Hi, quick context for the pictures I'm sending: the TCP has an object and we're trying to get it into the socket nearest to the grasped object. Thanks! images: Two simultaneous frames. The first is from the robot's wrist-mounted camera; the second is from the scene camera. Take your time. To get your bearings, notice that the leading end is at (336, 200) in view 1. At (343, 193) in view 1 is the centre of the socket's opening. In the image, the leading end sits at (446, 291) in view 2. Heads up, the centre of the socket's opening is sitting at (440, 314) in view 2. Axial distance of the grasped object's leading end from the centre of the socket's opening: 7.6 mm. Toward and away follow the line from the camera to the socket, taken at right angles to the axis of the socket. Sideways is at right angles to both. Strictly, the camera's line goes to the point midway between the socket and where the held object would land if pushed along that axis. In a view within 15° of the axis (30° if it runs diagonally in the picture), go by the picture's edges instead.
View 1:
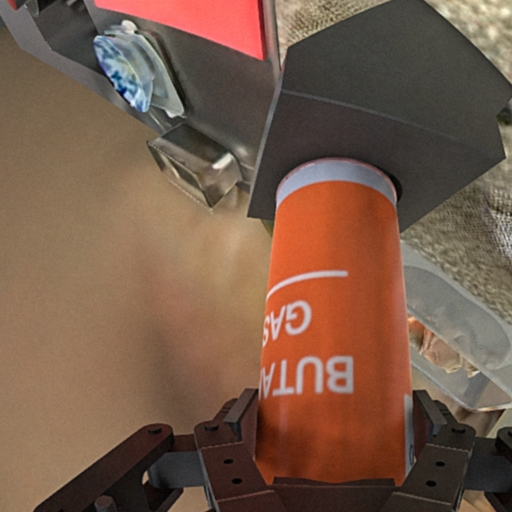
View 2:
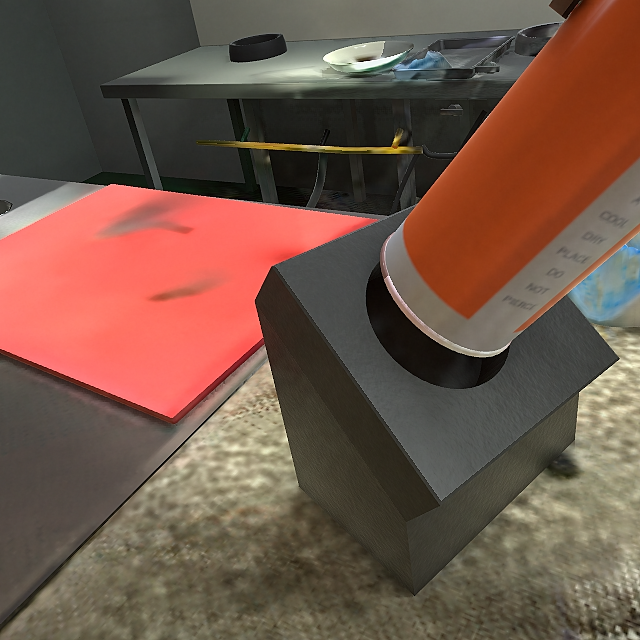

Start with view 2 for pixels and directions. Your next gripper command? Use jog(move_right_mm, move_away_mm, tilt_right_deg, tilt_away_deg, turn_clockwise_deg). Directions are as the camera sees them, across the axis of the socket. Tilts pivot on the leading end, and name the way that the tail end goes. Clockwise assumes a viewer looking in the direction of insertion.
jog(4.5, -4.5, 0, -14, 0)
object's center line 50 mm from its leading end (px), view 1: (336, 279)
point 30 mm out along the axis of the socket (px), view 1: (342, 241)
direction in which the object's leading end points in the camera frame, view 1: [0.02, -0.91, 0.41]
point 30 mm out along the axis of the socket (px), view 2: (478, 276)
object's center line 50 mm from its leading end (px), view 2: (529, 206)
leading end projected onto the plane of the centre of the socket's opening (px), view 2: (437, 300)
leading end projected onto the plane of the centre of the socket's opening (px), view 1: (336, 188)
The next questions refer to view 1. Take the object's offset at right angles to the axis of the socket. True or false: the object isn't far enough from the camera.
True
